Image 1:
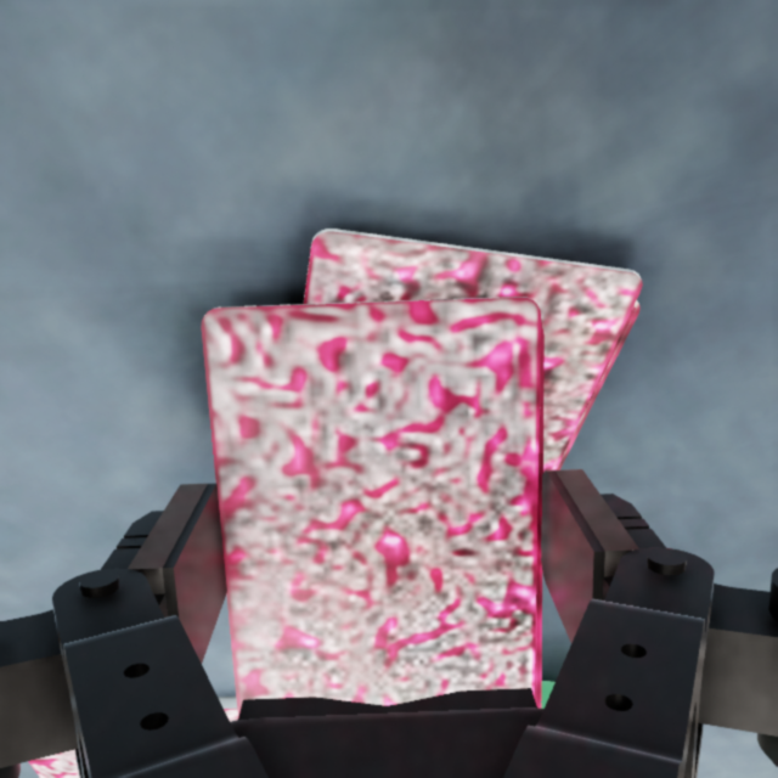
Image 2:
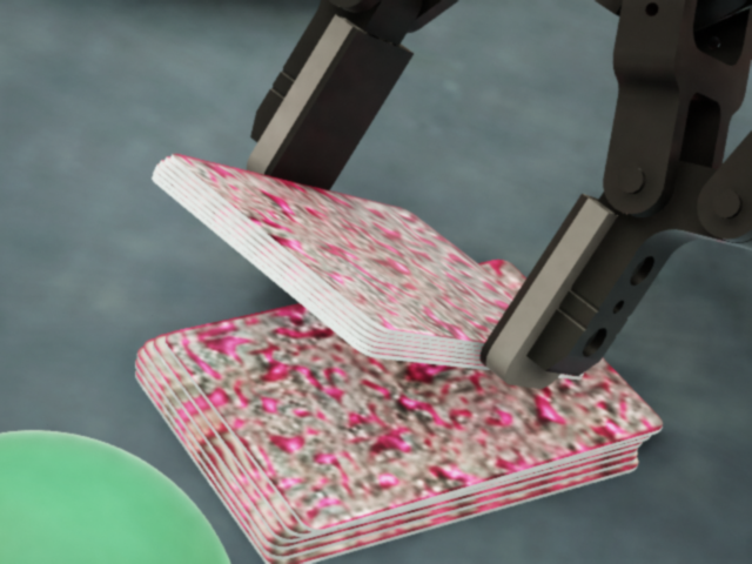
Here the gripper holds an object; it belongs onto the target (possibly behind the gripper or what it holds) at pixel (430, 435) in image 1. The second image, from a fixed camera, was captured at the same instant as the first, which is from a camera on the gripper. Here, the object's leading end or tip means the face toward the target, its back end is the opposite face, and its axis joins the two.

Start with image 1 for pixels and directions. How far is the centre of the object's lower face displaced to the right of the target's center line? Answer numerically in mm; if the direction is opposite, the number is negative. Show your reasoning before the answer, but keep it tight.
Leading end at (388, 546), target at (430, 435)
Gap along the axis ≈ 21.9 mm
Pushed straight on, it lands at (385, 462)
Its miss has a component of 46.7 px to the left
Scale that way ≈ 4.8 px/mm
Offset = 46.7 / 4.8 = 9.7 mm
Answer: -9.7
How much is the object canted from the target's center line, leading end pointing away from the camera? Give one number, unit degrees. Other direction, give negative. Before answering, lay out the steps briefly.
If it were straight, the object would be seen about 54° from end-on
It's seen about 26° from end-on
Its back end leans 54 - 26 = 28° nearer to the camera, so its leading end points further from the camera
Answer: 28
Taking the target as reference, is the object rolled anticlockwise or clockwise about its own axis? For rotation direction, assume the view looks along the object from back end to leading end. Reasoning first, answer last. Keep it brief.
Across its leading end, its midline runs from (234, 554) to (541, 539)
Matched to the target, that would run from (234, 523) to (538, 569)
So it's rolled about 13° anticlockwise
Answer: anticlockwise
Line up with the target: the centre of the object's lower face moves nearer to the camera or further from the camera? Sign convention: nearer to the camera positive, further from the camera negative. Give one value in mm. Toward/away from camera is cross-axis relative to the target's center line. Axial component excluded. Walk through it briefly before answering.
Image 1: leading end at (388, 546), target at (430, 435)
Image 2: leading end at (378, 282), target at (413, 382)
Let g be the gap along the axis, d the offset away from image 1's camera, and s the offset to the right in image 1
s ≈ -9.7 mm
In image 1 it looks 20.5 mm out along the axis: 0.72 g + 0.69 d + 0.03 s = 20.5
In image 2 it looks 16.5 mm out along the axis: 0.78 g - 0.53 d - 0.33 s = 16.5
Solving: g = 22.0 mm, d = 7.2 mm
Answer: 7.2
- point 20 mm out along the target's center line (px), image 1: (437, 512)
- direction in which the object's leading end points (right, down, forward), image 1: [-0.02, -0.27, 0.96]
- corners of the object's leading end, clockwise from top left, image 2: (143, 172), (388, 225), (587, 380), (364, 356)
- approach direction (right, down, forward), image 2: [-0.22, 0.78, 0.59]
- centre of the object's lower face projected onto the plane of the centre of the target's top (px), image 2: (354, 367)
